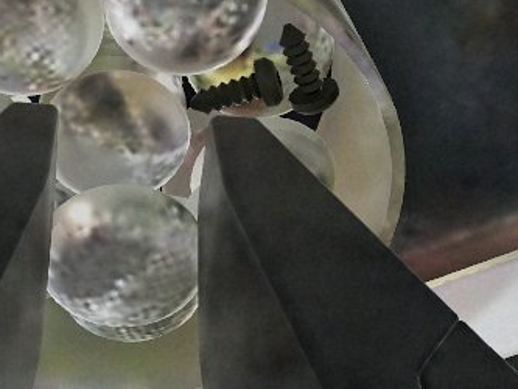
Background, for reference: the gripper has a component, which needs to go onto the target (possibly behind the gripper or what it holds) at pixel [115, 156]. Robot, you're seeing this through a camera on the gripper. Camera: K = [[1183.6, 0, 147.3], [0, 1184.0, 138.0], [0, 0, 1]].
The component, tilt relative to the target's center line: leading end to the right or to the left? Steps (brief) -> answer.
Leading end at [122, 250]
10 mm back along its center line: [121, 326]
If it were straight, that would be at [127, 327]
The difference has a component of 6.5 px to the left
At about 11.82 px/mm, that's 6.5 / 11.82 = 0.5 mm
Its rear end leans asin(0.5 / 10) = 3° that way, so its leading end points to the right
=> Right

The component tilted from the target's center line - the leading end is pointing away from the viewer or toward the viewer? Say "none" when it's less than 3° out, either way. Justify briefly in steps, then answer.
If it were straight, the component would be seen about 40° from end-on
It's seen about 40° from end-on
Its rear end leans 40 - 40 = 0°
=> none
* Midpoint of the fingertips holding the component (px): [121, 161]
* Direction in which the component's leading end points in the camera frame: [-0.01, -0.56, 0.83]

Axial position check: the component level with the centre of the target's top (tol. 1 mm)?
No
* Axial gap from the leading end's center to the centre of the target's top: 14.1 mm
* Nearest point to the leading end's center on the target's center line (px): [121, 246]
